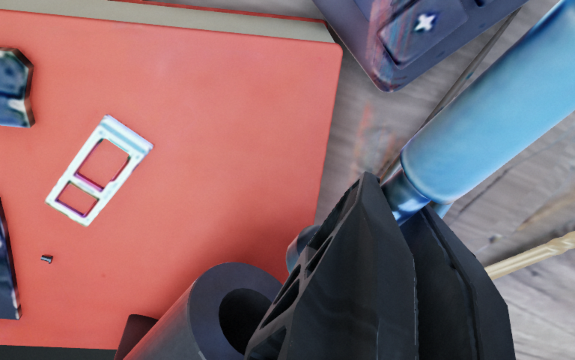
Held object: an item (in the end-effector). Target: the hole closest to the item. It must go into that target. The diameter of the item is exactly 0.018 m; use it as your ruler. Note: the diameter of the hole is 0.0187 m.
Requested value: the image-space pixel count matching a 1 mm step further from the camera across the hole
3.1
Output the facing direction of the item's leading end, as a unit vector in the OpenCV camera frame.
[-0.53, 0.58, 0.62]
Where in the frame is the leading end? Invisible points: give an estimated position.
(316, 268)
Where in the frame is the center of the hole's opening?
(252, 322)
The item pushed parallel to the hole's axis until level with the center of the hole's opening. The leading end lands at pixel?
(275, 303)
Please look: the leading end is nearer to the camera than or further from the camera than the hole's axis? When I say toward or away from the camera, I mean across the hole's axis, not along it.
further
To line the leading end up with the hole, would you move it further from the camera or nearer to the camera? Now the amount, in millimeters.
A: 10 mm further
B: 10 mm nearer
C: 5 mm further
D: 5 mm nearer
B
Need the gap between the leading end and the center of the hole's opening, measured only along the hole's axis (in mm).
18 mm
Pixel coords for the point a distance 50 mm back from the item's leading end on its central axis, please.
(475, 137)
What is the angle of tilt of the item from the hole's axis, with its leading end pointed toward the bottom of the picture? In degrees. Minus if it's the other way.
-0.8
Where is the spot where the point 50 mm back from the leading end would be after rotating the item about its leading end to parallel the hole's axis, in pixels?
(476, 130)
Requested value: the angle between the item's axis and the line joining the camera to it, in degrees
47.2°
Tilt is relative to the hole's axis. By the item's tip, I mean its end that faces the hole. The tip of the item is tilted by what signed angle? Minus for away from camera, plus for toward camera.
-3.9°
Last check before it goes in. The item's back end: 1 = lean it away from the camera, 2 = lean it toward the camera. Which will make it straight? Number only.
1
